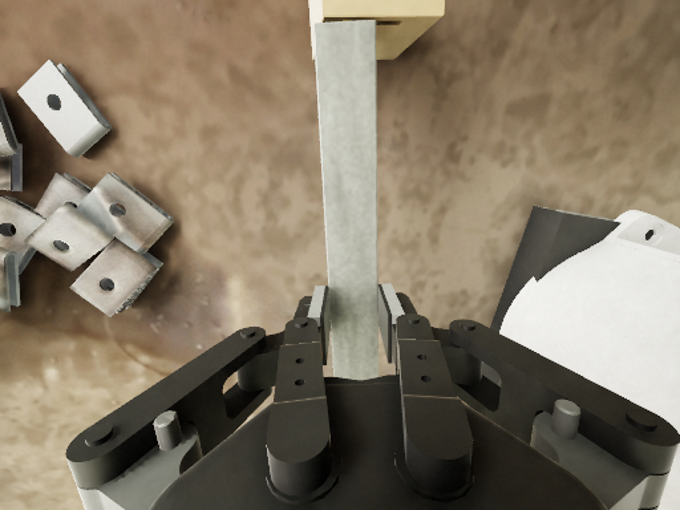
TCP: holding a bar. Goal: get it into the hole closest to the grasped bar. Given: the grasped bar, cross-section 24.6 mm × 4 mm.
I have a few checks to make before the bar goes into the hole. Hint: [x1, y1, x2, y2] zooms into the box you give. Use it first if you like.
[180, 0, 510, 330]
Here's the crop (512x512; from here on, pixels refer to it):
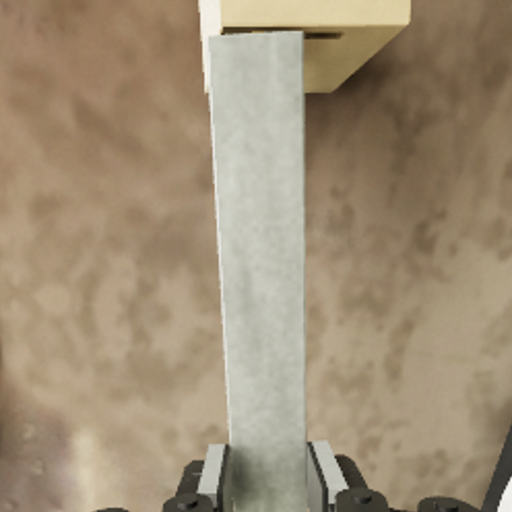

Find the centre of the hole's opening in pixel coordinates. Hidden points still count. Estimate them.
(296, 35)

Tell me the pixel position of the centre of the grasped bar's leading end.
(254, 35)

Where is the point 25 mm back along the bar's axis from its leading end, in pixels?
(258, 144)

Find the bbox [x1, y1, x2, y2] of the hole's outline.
[247, 31, 345, 39]

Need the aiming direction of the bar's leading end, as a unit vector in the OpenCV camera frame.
[-0.04, -0.95, -0.30]

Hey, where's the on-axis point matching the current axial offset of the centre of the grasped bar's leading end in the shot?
(296, 42)

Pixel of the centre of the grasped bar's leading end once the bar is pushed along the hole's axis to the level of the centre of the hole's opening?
(254, 28)

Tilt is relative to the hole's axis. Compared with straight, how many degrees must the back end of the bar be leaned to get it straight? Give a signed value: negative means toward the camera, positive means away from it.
+2°

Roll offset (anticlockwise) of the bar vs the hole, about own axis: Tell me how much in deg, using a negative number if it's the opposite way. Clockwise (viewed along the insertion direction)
8

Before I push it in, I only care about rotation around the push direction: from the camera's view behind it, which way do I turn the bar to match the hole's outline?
Clockwise

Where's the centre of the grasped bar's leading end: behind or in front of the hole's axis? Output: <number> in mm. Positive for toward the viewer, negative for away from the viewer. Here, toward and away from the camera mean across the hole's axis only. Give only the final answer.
7

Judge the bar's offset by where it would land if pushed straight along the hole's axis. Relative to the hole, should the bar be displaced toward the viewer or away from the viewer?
Away from the viewer

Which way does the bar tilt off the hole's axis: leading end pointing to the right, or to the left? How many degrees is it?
0 degrees

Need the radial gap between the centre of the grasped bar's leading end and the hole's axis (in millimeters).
13
